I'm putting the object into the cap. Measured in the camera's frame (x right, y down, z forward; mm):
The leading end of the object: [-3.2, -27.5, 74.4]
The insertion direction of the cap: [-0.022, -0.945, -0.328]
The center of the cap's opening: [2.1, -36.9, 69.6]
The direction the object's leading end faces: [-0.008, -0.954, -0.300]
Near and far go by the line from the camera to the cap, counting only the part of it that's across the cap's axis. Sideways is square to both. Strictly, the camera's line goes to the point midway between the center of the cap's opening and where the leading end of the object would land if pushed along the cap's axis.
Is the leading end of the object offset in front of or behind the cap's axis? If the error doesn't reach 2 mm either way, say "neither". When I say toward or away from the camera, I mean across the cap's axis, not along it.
neither
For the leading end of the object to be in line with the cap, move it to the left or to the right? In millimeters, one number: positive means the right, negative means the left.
+6
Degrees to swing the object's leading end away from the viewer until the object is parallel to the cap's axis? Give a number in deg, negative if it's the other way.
-2
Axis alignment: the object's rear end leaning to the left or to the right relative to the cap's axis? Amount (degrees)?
Left, 1°
